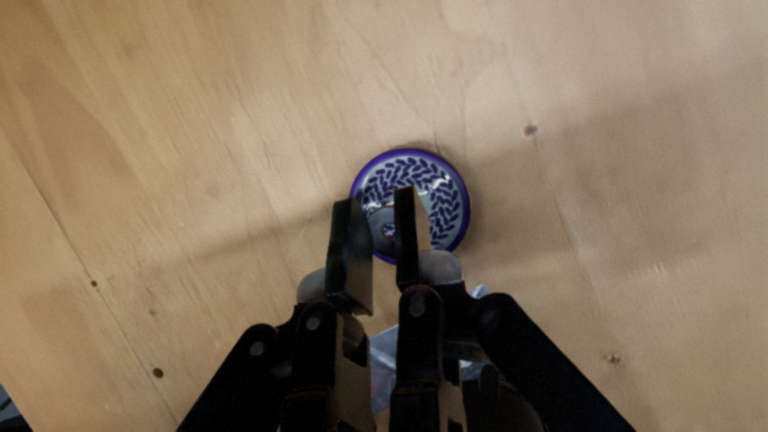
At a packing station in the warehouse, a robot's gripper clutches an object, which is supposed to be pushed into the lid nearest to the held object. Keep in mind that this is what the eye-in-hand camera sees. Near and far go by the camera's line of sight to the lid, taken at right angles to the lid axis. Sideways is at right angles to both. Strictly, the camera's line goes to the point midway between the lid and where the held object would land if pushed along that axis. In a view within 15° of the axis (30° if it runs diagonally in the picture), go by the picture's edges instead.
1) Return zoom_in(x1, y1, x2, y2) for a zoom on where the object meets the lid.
zoom_in(250, 60, 540, 350)
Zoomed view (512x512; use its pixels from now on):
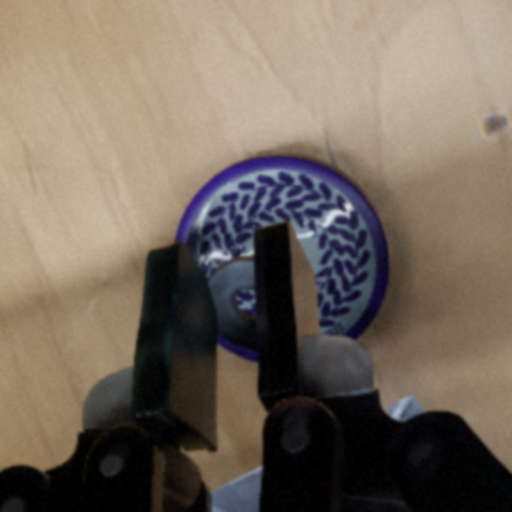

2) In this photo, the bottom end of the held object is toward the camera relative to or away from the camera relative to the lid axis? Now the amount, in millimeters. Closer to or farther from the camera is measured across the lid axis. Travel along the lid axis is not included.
9.1 mm toward

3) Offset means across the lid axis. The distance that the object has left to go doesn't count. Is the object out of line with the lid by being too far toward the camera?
Yes

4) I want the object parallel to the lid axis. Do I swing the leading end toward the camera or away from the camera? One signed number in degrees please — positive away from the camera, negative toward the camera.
4

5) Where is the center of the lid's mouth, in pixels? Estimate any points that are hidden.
x=278, y=266

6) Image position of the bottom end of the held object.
x=251, y=299

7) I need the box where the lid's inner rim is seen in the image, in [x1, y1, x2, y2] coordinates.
[185, 169, 375, 355]

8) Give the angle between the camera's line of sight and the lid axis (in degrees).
17

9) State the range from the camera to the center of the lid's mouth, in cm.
21.8 cm

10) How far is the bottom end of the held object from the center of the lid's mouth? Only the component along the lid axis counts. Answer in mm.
61.3 mm

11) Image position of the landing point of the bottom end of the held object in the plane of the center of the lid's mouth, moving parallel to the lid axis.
x=286, y=237
